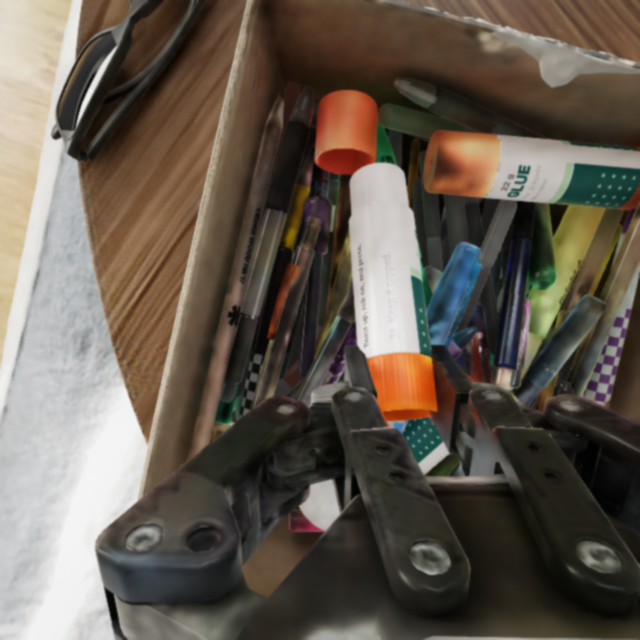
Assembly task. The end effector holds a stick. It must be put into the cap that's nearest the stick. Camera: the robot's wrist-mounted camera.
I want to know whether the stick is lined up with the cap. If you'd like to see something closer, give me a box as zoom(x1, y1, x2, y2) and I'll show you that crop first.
zoom(180, 80, 520, 420)
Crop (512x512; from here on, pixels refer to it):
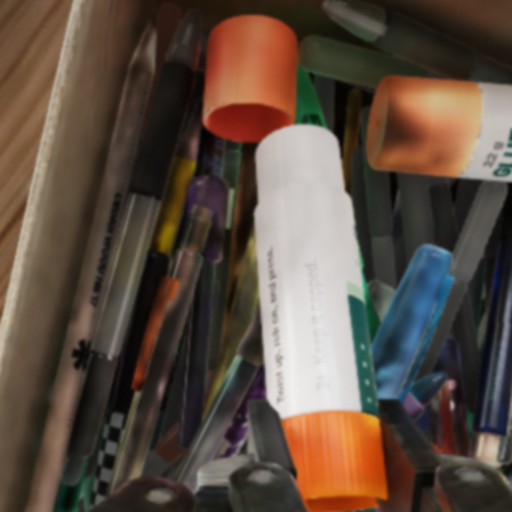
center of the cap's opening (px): (248,123)
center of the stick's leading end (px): (296,152)
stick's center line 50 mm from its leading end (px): (313,313)
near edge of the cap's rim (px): (247,102)
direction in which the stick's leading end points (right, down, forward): [-0.04, -0.93, 0.36]
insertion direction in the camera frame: [0.05, -0.99, 0.10]
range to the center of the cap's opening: 20.5 cm
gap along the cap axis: 8.6 mm
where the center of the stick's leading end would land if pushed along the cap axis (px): (298,123)
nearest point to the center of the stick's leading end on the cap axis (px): (247,152)
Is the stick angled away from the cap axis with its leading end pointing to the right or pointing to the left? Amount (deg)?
left, 6 deg
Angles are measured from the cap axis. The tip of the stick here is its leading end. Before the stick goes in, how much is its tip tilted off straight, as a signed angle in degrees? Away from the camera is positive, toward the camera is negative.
+15°
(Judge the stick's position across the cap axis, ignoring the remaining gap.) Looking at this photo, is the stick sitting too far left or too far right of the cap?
It's sitting too far right.
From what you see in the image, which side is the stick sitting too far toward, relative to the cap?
The right
